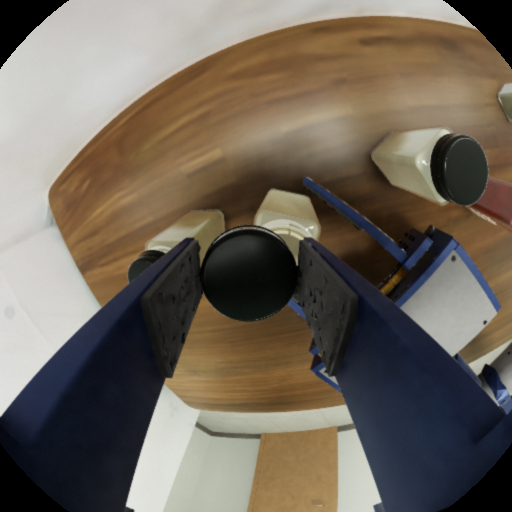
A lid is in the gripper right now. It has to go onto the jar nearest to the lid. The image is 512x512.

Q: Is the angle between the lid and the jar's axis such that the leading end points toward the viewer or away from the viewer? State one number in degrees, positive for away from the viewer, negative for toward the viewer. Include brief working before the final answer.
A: Leading end at (248, 270)
10 mm back along its center line: (249, 277)
If it were straight, that would be at (244, 282)
The difference has a component of 5.2 px toward the viewer
At about 2.0 px/mm, that's 5.2 / 2.0 = 2.6 mm
Its rear end leans asin(2.6 / 10) = 15° that way, so its leading end points away from the viewer
Answer: 15
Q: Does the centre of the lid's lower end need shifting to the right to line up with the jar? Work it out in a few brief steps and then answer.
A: Leading end at (248, 270), jar at (281, 262)
Gap along the axis ≈ 17.4 mm
Pushed straight on, it lands at (254, 253)
Its miss has a component of 28.1 px to the left
Scale that way ≈ 1.91 px/mm
Offset = 28.1 / 1.91 = 14.7 mm
Answer: yes
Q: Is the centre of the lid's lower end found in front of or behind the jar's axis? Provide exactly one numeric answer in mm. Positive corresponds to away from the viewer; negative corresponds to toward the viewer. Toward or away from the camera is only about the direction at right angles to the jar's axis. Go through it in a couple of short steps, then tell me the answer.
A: Leading end at (248, 270), jar at (281, 262)
Gap along the axis ≈ 17.4 mm
Pushed straight on, it lands at (254, 253)
Its miss has a component of 2.4 px toward the viewer
Scale that way ≈ 1.69 px/mm
Offset = 2.4 / 1.69 = 1.4 mm
Answer: -1.4
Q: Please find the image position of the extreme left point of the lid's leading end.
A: (203, 262)
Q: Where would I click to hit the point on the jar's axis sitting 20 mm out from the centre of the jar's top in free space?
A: (279, 283)
